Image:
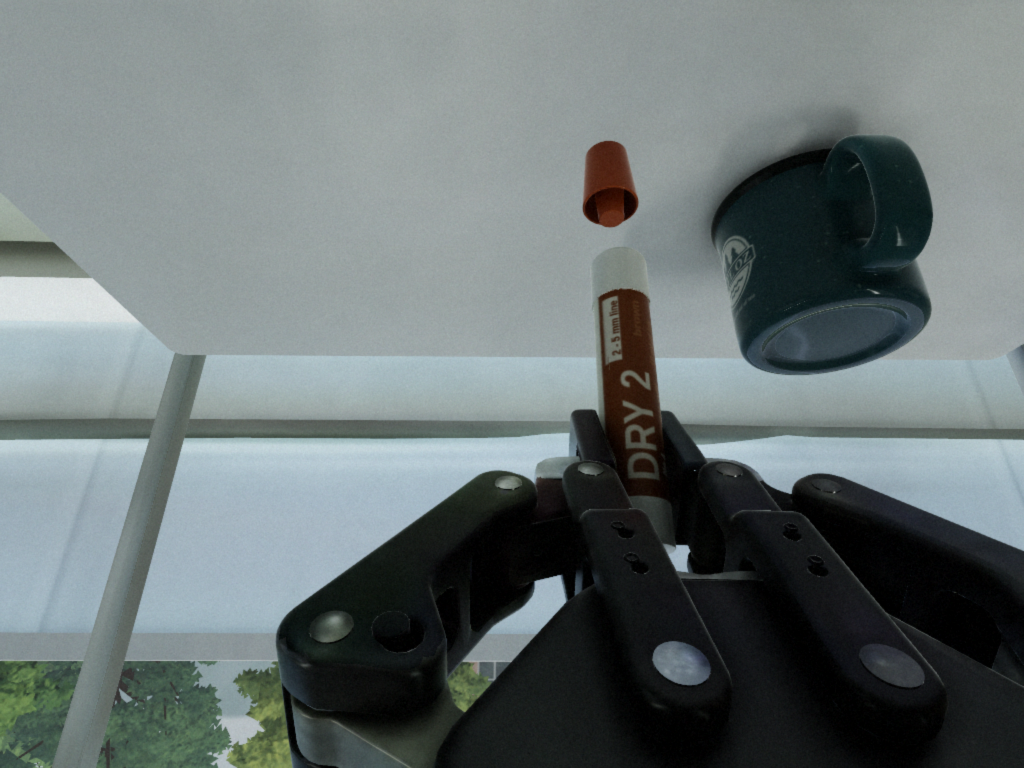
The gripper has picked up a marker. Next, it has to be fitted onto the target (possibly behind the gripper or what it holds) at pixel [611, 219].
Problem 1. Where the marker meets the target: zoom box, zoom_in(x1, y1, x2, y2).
zoom_in(550, 180, 710, 340)
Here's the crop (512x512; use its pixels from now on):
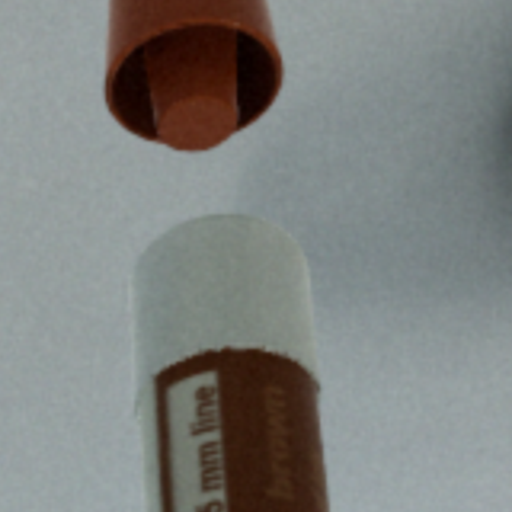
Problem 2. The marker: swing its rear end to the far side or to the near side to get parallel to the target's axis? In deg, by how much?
far side, 5°
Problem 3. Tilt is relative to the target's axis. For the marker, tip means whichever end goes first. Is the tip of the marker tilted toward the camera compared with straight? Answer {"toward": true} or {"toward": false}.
{"toward": false}
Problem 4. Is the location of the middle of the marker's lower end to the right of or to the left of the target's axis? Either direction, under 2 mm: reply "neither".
neither
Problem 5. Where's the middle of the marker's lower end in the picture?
(216, 271)
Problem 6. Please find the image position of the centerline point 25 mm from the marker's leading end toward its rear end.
(234, 475)
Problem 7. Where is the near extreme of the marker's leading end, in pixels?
(211, 209)
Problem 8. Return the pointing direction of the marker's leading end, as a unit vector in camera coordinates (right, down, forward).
[0.03, -0.87, 0.50]
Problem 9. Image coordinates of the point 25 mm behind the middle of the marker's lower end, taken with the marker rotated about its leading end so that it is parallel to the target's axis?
(237, 486)
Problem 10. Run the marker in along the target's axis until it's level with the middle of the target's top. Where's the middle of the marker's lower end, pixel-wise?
(202, 127)
